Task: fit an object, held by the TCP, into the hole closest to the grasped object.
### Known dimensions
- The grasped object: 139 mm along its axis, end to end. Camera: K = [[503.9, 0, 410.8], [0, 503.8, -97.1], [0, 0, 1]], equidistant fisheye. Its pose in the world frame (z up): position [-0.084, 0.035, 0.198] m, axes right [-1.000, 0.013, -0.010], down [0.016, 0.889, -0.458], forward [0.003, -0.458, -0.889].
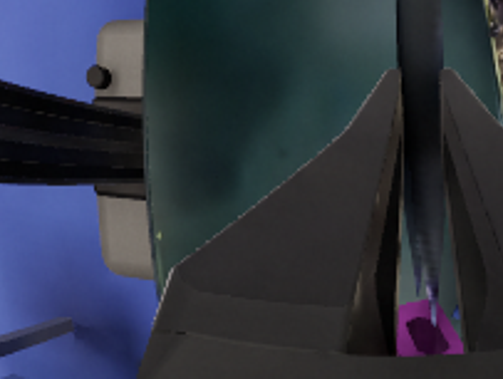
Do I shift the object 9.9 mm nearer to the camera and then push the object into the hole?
Not yet. Swing the object's rear end 8° further from the camera, pivoting on its leading end. Then make that move, and push it straight in.
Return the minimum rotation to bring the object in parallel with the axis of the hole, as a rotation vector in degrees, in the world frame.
[8, 0, -1]
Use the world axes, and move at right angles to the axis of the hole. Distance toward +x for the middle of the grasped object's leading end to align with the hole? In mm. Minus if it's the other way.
-0.1
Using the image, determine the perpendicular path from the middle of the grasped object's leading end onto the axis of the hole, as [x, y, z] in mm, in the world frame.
[-0.1, 4.9, 8.6]
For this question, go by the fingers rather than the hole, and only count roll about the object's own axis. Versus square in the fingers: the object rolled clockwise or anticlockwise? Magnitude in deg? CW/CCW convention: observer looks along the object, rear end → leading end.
anticlockwise, 21°
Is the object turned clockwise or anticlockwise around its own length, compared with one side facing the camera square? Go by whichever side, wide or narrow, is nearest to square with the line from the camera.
anticlockwise
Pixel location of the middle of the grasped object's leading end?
(426, 310)
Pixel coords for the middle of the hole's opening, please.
(427, 335)
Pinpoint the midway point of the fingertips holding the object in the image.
(420, 88)
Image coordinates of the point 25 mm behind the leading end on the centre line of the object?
(424, 265)
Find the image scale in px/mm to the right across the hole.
3.3
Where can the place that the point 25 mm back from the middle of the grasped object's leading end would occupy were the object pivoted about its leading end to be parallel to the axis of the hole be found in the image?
(425, 257)
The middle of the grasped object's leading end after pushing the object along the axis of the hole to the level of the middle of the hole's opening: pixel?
(426, 314)
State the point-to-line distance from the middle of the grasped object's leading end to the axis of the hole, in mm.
9.9 mm
